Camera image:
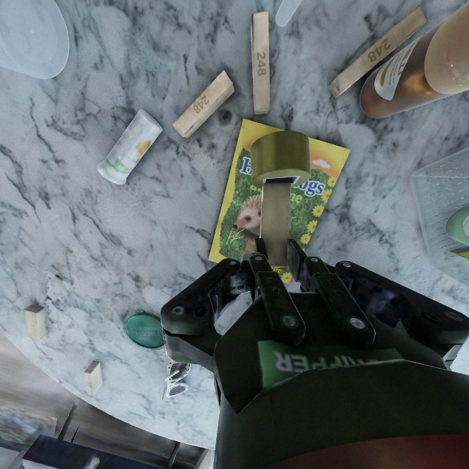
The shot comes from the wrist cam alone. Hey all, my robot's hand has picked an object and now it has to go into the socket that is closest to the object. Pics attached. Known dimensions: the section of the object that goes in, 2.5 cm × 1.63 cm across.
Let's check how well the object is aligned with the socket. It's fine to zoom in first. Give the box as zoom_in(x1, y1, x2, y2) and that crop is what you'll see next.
zoom_in(190, 160, 330, 300)
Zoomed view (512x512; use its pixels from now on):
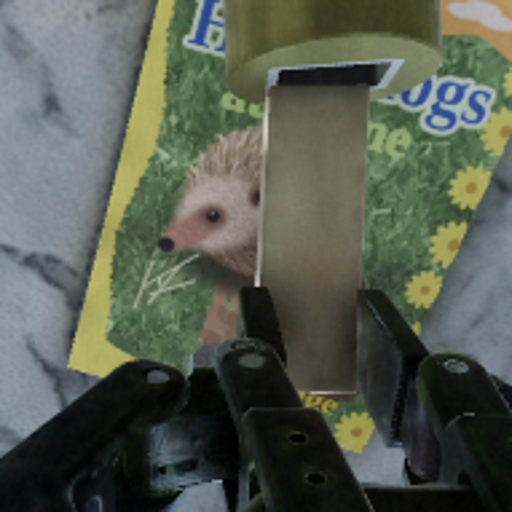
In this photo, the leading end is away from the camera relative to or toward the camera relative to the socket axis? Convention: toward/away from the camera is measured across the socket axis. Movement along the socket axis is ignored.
away
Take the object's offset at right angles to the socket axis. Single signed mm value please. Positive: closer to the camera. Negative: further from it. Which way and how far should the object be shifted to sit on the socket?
6.6
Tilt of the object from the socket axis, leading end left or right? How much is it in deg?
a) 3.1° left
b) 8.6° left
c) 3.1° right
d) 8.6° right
c
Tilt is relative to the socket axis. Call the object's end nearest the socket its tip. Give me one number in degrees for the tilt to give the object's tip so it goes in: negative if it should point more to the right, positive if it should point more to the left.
+3.1°
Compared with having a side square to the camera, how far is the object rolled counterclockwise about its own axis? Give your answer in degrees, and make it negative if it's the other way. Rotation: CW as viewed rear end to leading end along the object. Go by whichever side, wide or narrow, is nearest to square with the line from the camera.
-8.7
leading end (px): [314, 93]
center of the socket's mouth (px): [330, 78]
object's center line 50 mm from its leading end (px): [311, 286]
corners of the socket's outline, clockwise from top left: [279, 69], [393, 61], [377, 86], [274, 92]
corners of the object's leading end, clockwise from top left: [269, 83], [370, 83], [356, 103], [264, 103]
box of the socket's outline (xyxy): [274, 61, 393, 92]
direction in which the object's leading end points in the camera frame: [0.03, -1.00, 0.05]
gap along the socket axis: 1.4 mm
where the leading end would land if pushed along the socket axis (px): [314, 88]
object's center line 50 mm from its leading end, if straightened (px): [322, 286]
